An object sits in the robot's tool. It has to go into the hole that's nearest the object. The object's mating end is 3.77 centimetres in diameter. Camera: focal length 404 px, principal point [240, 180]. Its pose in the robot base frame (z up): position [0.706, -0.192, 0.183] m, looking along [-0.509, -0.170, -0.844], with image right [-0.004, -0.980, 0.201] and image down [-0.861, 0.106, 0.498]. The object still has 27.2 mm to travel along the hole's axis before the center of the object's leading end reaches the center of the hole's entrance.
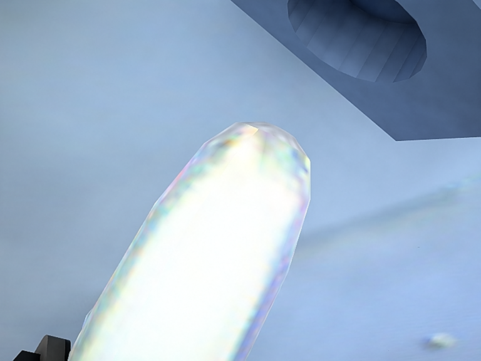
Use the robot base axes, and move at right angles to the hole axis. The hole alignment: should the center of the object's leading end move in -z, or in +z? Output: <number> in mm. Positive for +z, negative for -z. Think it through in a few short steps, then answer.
Move right ≈ 4.3 mm, along [-0.42, -0.78, 0.46]
Move away from the camera ≈ -16.9 mm, along [-0.63, -0.11, -0.77]
z: 4.3 × 0.46 + -16.9 × -0.77 = 15.0 mm
Answer: 15.0
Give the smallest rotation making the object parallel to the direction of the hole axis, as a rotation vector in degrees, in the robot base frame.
[1, 5, -6]
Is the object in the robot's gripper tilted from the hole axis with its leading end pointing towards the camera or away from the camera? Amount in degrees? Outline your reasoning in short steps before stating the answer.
If it were straight, the object would be seen about 73° from end-on
It's seen about 80° from end-on
Its rear end leans 80 - 73 = 7° away from the camera, so its leading end points towards the camera
Answer: towards, 7 degrees
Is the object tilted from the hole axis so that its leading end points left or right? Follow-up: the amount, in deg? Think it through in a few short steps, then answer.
Leading end at [278, 131]
50 mm back along its center line: [199, 282]
If it were straight, that would be at [189, 281]
The difference has a component of 9.0 px right
At about 3.51 px/mm, that's 9.0 / 3.51 = 2.6 mm
Its rear end leans asin(2.6 / 50) = 3° that way, so its leading end points left
Answer: left, 3 degrees
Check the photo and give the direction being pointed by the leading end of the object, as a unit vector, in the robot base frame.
[0.75, -0.55, -0.37]
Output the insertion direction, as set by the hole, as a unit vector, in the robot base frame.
[0.65, -0.61, -0.44]
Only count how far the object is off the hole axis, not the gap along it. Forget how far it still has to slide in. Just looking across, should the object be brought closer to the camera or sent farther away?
closer
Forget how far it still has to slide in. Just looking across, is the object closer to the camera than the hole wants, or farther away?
farther away
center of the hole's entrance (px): [352, 36]
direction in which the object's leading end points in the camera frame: [0.46, -0.89, 0.02]
